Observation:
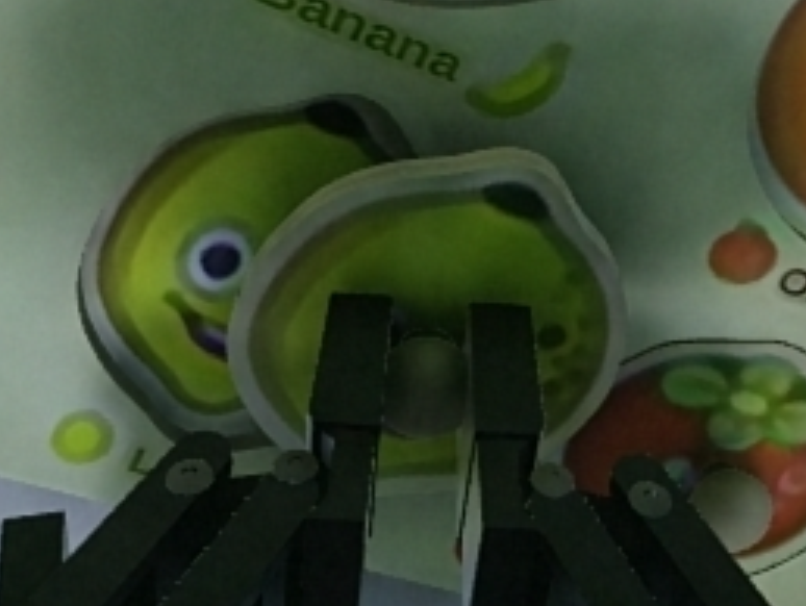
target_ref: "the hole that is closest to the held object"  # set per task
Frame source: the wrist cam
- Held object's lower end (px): [429, 327]
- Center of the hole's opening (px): [279, 287]
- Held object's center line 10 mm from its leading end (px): [427, 383]
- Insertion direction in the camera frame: [-0.17, -0.42, 0.89]
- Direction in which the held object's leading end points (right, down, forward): [-0.05, -0.51, 0.86]

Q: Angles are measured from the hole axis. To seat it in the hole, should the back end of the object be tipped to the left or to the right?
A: right

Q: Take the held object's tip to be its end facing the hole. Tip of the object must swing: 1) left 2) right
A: 1

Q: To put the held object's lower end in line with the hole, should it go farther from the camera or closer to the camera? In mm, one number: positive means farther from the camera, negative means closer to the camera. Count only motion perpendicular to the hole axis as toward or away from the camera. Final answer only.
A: 0

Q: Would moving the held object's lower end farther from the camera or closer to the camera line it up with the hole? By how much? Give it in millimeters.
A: 0 mm

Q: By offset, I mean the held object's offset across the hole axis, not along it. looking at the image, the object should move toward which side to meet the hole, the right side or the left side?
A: the left side

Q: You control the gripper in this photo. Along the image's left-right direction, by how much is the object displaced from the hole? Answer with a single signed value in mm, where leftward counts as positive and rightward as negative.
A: -19 mm

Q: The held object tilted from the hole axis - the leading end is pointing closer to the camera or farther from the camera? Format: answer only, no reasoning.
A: Closer

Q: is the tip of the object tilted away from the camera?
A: no
